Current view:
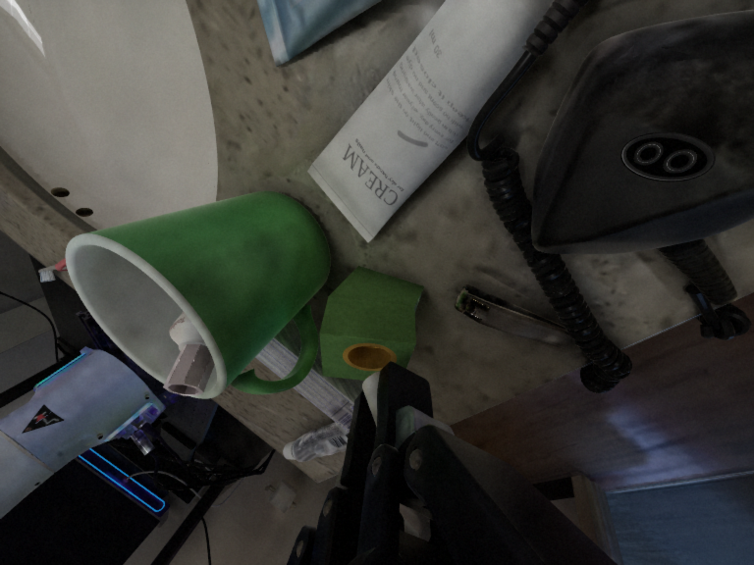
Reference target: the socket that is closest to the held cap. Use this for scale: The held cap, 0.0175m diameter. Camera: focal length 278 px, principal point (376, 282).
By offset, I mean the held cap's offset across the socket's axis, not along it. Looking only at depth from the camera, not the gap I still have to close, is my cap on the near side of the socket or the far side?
It's on the far side.
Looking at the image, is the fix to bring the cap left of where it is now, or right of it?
The fix is to bring it left.
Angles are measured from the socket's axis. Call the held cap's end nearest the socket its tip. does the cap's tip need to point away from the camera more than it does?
no
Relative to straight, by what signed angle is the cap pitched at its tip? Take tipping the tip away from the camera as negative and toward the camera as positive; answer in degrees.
-4.3°
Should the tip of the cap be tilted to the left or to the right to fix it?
The tip should be tilted to the right.
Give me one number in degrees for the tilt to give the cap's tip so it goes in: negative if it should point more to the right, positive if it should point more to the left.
-20.2°
